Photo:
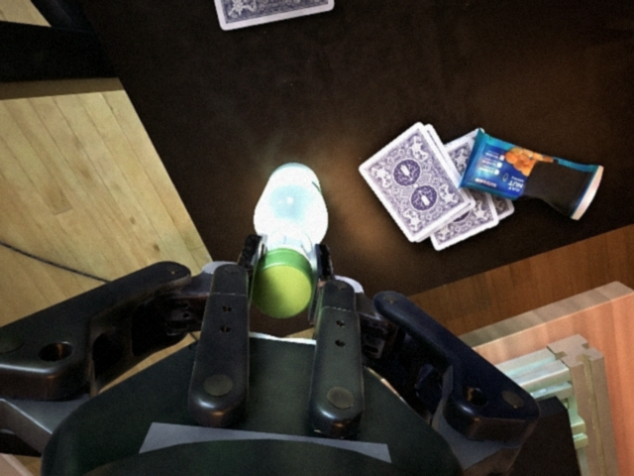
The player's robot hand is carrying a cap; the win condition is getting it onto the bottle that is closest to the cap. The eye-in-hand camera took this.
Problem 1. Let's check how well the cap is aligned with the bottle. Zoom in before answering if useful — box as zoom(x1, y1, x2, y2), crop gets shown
zoom(230, 230, 330, 330)
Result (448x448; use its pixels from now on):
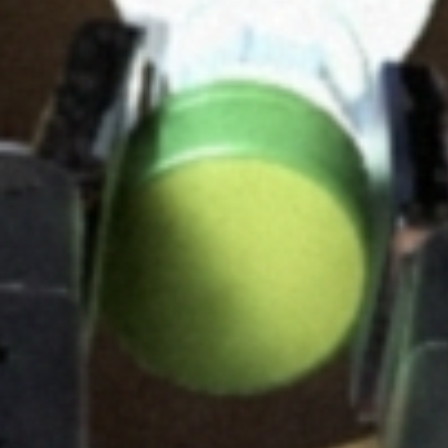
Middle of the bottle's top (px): [259, 156]
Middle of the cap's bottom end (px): [240, 200]
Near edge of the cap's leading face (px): [250, 78]
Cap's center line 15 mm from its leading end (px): [233, 271]
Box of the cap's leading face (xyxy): [107, 78, 371, 315]
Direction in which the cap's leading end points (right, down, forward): [-0.05, -0.35, 0.93]
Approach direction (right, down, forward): [-0.04, -0.36, 0.93]
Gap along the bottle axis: 7 mm
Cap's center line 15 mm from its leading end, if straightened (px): [233, 272]
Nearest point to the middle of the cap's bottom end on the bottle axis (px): [256, 187]
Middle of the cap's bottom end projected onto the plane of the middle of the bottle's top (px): [243, 169]
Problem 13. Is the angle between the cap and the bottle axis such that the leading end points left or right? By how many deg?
0°
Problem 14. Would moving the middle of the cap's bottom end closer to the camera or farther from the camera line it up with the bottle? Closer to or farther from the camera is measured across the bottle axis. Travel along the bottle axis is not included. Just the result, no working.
Closer
